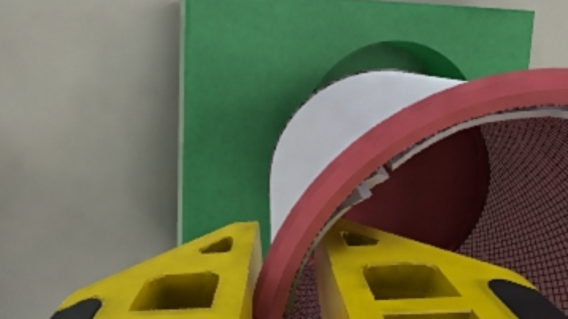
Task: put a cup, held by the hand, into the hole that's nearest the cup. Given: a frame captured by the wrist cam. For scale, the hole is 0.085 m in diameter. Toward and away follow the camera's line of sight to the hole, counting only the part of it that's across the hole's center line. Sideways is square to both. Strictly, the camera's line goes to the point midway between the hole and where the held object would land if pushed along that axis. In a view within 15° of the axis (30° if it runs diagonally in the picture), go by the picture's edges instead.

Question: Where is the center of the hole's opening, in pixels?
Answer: (393, 140)
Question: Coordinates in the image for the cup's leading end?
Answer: (378, 179)
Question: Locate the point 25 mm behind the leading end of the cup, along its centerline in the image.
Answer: (399, 203)
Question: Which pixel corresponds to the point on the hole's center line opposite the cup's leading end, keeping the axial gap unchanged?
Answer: (433, 154)
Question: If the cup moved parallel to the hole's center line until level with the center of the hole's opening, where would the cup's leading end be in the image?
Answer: (346, 162)
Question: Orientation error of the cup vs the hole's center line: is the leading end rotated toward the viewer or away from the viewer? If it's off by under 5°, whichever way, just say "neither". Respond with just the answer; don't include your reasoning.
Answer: away
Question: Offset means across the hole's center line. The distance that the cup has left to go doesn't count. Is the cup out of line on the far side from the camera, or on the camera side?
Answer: On the camera side, 16.1 mm.
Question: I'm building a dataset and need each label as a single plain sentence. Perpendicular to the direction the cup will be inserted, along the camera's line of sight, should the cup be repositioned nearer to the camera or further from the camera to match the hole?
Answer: It should be repositioned further from the camera.
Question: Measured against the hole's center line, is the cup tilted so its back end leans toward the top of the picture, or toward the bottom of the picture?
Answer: down
